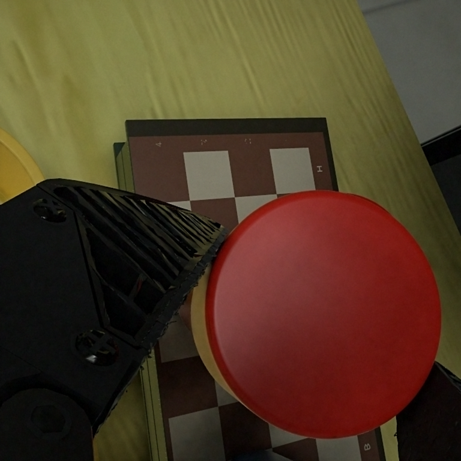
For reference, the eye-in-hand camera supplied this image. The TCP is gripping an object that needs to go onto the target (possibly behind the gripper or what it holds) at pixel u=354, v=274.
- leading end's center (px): (284, 312)
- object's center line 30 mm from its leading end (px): (319, 310)
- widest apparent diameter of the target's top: 169 px
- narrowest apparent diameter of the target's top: 140 px
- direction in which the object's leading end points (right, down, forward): [-0.17, 0.17, 0.97]
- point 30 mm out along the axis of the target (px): (419, 262)
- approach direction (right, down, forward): [-0.37, 0.17, 0.91]
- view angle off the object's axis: 16°
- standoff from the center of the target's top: 6.6 mm
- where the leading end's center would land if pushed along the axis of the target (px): (274, 313)
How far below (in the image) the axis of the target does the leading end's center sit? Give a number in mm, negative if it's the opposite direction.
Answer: 8.9
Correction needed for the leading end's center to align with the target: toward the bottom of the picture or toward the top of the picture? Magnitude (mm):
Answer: up, 8.9 mm
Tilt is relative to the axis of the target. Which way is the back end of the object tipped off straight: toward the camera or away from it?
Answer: The back end is tipped toward the camera.
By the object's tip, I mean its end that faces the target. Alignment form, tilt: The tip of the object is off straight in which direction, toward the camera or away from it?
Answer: The tip is off straight by 12° away from the camera.
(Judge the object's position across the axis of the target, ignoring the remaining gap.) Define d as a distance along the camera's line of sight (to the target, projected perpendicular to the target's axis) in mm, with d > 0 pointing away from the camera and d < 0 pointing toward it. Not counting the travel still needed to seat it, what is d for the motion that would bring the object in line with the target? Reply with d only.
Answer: 30.1
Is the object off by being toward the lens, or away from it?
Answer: Toward the lens, 30.1 mm.
